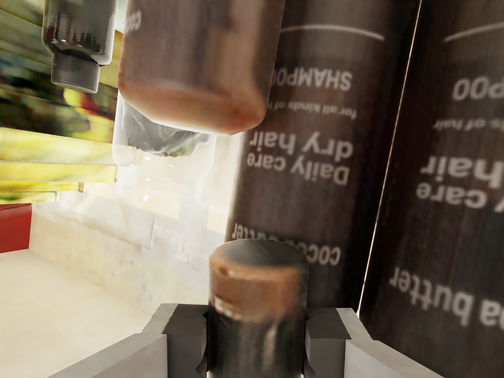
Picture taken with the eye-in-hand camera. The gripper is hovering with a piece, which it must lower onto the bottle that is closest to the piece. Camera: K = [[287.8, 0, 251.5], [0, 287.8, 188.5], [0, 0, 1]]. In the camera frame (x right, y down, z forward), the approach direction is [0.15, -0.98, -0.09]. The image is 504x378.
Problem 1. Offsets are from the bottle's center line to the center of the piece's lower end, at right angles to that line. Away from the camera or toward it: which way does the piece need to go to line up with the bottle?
away
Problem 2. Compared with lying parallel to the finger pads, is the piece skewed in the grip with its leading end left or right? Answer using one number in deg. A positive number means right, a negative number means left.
1
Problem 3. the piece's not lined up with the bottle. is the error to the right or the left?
to the right
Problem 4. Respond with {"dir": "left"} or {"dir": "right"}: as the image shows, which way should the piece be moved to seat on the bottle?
{"dir": "left"}
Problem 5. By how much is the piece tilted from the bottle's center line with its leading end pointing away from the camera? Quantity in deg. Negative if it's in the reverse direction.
-3
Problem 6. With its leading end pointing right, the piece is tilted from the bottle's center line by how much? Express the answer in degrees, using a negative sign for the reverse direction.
-8
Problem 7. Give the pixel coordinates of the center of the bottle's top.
x=192, y=129
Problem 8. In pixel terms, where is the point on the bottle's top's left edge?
x=146, y=121
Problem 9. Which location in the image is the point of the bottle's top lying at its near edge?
x=186, y=123
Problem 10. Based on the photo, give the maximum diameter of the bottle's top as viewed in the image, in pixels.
92 px
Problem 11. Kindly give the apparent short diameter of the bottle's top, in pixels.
8 px
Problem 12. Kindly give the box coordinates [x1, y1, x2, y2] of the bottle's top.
[146, 119, 236, 137]
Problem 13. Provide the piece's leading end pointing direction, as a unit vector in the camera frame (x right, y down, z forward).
[0.03, -0.99, -0.15]
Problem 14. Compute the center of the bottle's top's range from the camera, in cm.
9.1 cm
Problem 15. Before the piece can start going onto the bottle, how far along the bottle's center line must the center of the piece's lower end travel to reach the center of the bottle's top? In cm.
3.13 cm
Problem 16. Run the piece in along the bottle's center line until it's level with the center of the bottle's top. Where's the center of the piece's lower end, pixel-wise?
x=277, y=138
